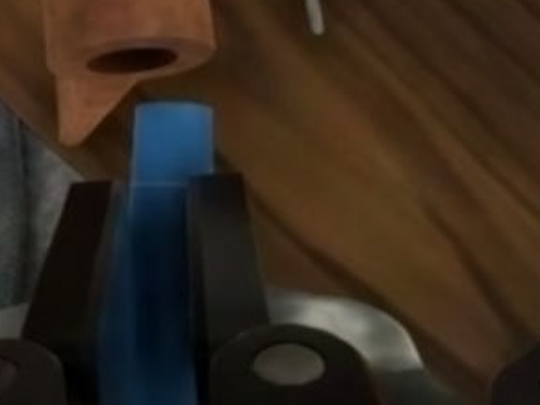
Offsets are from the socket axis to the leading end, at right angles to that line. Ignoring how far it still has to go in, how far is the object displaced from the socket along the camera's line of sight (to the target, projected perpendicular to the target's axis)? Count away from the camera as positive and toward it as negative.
-3 mm

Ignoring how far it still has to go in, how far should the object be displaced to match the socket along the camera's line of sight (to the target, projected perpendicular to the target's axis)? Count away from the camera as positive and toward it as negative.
+3 mm

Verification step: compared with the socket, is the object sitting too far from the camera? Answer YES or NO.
NO

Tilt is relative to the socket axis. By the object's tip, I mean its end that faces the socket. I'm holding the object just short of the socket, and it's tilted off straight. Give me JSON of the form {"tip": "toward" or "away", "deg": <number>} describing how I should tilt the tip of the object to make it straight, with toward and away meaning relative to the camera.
{"tip": "away", "deg": 4}

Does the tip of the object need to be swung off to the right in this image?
No.

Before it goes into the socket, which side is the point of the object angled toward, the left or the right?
It's angled toward the right.

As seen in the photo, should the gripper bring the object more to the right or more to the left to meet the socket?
It should bring it more to the left.
